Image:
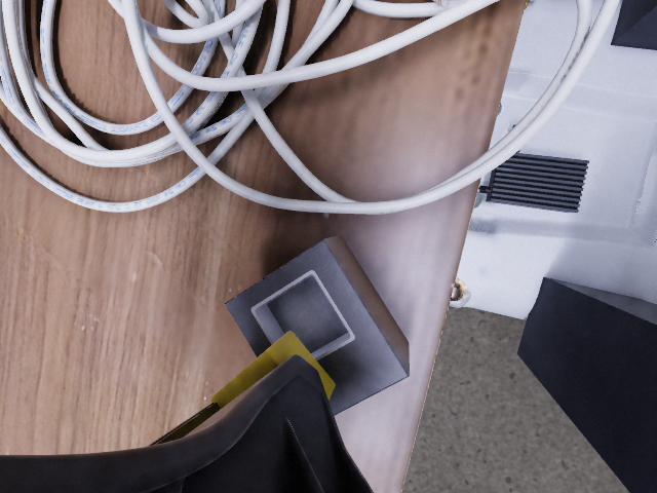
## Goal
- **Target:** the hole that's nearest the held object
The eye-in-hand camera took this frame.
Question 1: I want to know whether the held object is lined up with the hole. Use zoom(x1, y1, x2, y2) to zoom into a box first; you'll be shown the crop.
zoom(160, 143, 510, 493)
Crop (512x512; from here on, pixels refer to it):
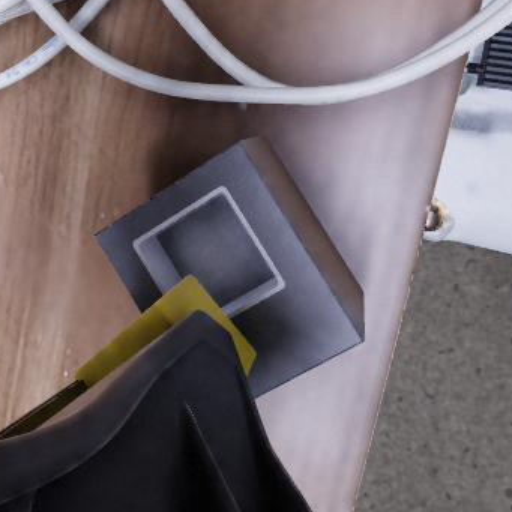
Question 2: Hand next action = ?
Turn the held object 9° clockwise, as seen from its tail end. Move the held object 3.4 mm right and 18.5 mm up in the image. Then guide it straight in.
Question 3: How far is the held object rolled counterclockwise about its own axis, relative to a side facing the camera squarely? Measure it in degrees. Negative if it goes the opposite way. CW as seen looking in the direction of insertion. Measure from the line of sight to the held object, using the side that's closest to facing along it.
-10
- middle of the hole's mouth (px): (206, 263)
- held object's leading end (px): (188, 342)
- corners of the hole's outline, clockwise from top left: (136, 244), (222, 190), (280, 284), (192, 334)
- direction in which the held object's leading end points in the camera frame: [0.21, -0.04, 0.98]
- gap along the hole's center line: 5.0 mm
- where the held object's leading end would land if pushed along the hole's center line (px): (194, 334)
